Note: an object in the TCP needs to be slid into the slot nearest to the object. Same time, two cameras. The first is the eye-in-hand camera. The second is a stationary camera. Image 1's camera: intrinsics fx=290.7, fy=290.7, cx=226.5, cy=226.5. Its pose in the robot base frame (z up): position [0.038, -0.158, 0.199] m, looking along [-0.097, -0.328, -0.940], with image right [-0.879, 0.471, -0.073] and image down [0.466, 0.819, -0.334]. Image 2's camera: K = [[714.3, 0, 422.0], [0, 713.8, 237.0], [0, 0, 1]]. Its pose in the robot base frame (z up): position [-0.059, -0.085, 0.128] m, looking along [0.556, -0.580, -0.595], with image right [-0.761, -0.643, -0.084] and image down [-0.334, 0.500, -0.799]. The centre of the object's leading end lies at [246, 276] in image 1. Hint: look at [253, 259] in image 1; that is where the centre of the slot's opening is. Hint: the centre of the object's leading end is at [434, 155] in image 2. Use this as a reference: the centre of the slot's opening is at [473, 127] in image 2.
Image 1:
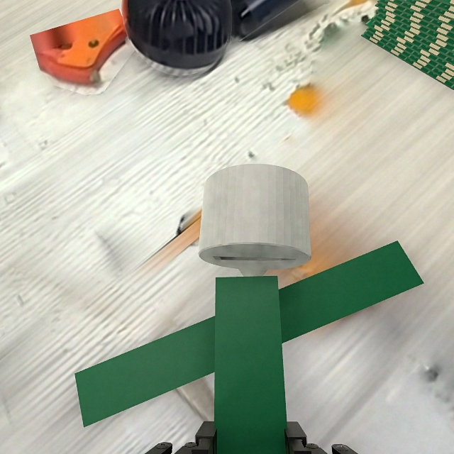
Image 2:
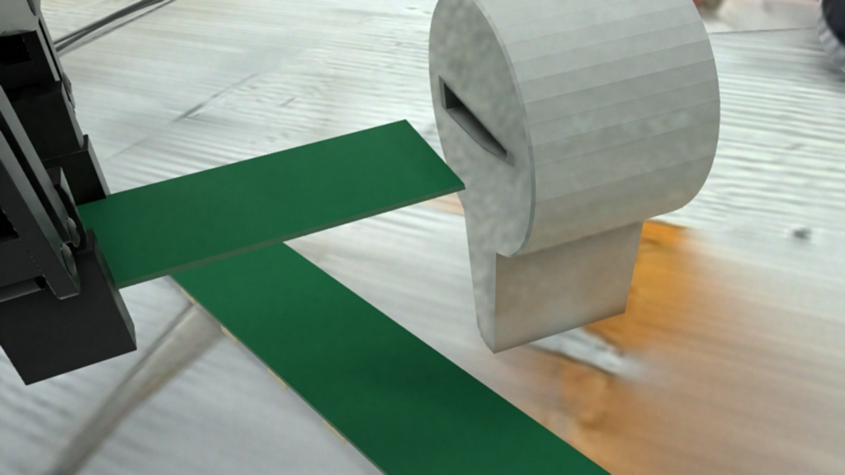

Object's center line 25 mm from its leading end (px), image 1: [247, 329]
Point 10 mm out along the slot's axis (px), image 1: [253, 279]
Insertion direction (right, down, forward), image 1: [0.05, -0.94, 0.33]
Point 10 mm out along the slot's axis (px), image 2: [425, 139]
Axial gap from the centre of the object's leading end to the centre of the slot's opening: 0.75 cm
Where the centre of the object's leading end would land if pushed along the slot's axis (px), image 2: [468, 147]
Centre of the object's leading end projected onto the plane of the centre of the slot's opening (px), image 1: [246, 261]

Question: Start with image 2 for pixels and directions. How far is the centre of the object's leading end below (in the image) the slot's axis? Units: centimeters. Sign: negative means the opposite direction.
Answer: 0.36

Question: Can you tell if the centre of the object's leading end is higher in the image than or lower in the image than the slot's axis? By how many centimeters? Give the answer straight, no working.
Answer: 0.36 cm lower

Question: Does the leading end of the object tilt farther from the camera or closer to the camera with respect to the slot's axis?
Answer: Farther

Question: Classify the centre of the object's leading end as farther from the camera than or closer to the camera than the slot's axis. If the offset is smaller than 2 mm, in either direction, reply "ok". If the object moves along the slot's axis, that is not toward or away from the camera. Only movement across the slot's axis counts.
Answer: Farther

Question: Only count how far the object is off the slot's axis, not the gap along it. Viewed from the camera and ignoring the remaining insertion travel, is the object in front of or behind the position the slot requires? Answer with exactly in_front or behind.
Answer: behind

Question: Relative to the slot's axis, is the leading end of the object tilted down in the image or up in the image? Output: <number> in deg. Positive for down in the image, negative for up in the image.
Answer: -1
